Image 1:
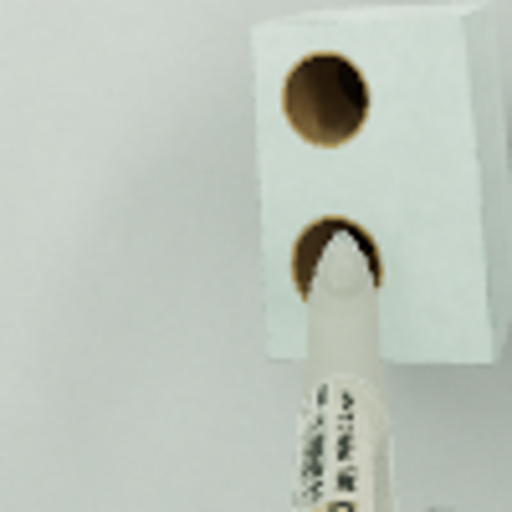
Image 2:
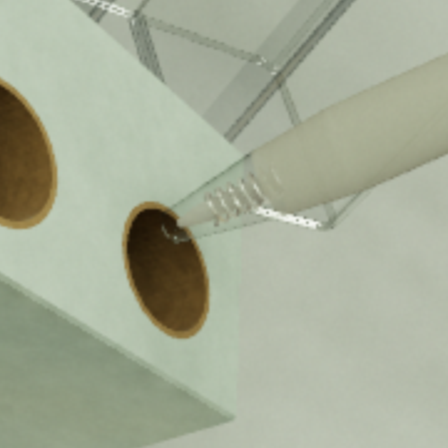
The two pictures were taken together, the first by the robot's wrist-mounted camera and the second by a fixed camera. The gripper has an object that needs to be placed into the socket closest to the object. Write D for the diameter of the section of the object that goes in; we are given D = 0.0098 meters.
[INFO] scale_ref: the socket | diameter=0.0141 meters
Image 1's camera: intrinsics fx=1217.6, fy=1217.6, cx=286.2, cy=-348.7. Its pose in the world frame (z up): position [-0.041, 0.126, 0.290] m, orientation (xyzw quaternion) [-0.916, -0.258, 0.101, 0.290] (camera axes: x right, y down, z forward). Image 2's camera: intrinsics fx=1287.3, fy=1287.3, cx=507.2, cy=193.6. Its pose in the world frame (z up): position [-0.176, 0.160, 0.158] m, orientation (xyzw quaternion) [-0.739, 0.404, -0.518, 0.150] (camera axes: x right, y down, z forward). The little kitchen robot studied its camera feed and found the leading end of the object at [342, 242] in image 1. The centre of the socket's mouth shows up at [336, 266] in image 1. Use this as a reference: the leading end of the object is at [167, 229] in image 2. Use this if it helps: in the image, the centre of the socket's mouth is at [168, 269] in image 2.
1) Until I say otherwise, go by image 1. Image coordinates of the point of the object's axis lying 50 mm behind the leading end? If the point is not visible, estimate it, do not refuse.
[344, 396]

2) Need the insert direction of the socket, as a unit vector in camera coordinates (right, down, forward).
[0.27, 0.22, 0.94]

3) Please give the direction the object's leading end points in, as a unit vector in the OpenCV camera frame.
[0.04, 0.11, 0.99]

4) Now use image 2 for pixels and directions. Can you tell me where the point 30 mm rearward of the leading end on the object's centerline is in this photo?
[420, 115]

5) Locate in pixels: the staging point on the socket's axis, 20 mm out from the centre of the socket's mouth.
[326, 216]

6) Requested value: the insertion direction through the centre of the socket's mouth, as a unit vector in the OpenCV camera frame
[-0.91, 0.30, 0.29]

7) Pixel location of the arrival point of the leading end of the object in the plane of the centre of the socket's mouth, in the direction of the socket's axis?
[145, 236]

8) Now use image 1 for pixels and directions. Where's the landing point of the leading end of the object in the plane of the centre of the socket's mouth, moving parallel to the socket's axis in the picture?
[346, 238]

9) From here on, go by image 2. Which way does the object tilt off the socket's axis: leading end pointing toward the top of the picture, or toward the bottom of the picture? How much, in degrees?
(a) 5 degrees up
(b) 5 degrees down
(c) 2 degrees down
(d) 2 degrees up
b

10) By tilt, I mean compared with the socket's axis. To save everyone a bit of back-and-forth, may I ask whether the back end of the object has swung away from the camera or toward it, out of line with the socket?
Away

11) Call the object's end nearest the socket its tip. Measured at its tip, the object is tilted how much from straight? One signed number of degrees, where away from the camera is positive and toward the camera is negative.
-14°

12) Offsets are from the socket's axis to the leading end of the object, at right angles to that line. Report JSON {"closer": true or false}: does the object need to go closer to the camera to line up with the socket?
{"closer": false}

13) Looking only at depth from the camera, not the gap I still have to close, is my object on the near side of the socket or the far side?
It's on the near side.

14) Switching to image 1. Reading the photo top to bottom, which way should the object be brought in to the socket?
Toward the bottom

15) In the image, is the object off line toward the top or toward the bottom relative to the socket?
Toward the top
